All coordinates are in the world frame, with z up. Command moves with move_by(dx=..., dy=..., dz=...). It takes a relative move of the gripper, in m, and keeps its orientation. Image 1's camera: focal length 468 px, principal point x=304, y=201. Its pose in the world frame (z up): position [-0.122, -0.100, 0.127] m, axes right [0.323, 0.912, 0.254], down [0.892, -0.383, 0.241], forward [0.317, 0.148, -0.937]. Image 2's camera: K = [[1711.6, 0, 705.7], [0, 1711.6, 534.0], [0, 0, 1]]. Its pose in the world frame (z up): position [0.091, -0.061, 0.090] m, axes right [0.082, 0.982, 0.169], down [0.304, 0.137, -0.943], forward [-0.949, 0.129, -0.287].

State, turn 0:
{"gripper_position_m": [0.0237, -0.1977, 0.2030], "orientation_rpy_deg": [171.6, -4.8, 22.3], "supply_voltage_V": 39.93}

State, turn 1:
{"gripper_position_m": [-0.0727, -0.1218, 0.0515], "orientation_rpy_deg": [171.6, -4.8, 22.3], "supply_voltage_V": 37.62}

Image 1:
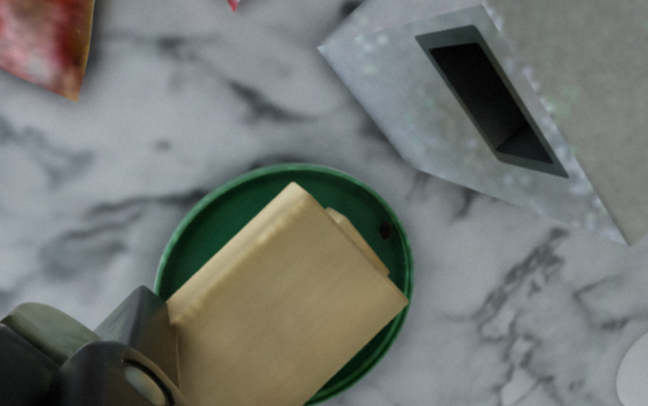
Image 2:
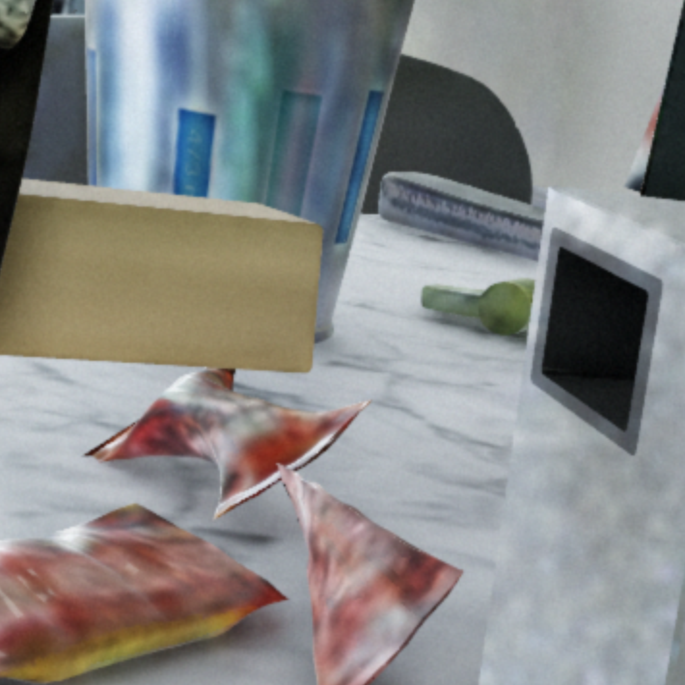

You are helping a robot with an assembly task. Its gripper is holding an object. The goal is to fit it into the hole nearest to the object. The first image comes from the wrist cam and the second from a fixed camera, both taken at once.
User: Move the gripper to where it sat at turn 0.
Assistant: move_by(dx=0.0964, dy=-0.0759, dz=0.1515)
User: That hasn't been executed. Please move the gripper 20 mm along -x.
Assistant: move_by(dx=-0.0200, dy=0.0000, dz=0.0000)
